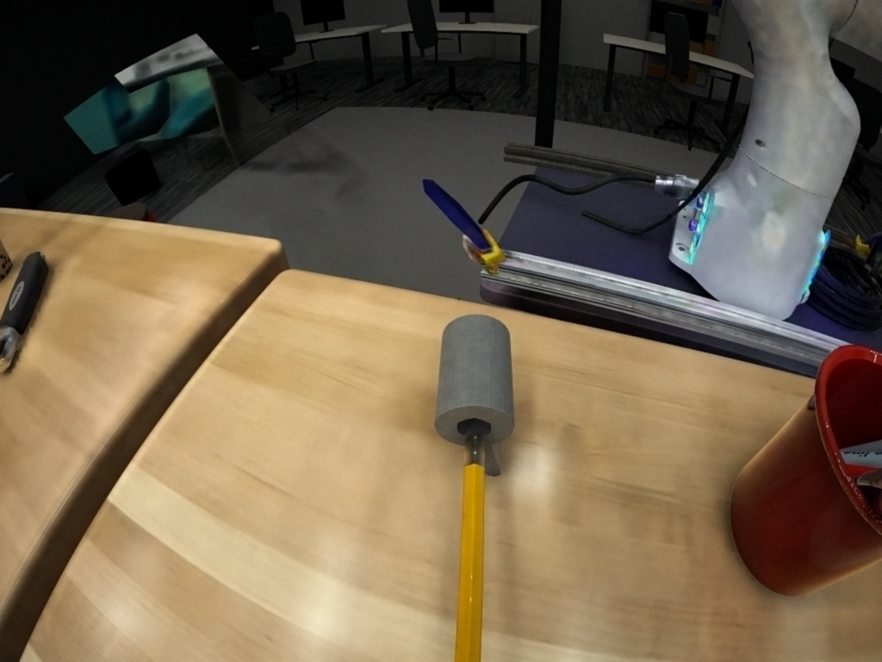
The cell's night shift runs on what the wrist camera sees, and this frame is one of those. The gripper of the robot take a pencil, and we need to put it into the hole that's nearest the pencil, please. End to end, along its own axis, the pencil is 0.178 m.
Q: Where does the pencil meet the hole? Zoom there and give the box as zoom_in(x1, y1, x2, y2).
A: zoom_in(430, 400, 540, 510)
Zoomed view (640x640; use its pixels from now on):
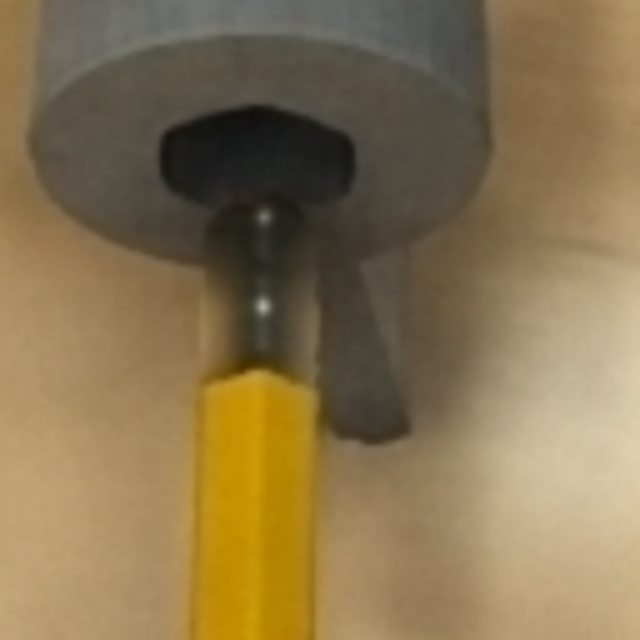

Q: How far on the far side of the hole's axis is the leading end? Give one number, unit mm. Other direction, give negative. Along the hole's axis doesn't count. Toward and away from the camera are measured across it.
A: 3.3

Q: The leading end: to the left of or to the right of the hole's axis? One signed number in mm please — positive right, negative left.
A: 0.2

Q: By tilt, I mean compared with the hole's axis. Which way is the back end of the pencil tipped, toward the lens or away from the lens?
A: Toward the lens

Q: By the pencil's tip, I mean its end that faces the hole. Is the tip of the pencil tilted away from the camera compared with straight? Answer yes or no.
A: yes

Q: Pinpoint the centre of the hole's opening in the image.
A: (259, 162)

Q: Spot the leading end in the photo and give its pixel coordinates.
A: (260, 217)

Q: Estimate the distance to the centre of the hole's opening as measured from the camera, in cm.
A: 15.8 cm

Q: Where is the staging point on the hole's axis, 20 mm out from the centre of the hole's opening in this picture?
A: (251, 448)

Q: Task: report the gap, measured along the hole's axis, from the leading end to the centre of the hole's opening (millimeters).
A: 2.1 mm

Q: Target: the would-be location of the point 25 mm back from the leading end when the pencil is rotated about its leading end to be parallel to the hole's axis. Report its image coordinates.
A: (249, 578)

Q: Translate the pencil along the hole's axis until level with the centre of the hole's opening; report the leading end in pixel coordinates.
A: (261, 189)
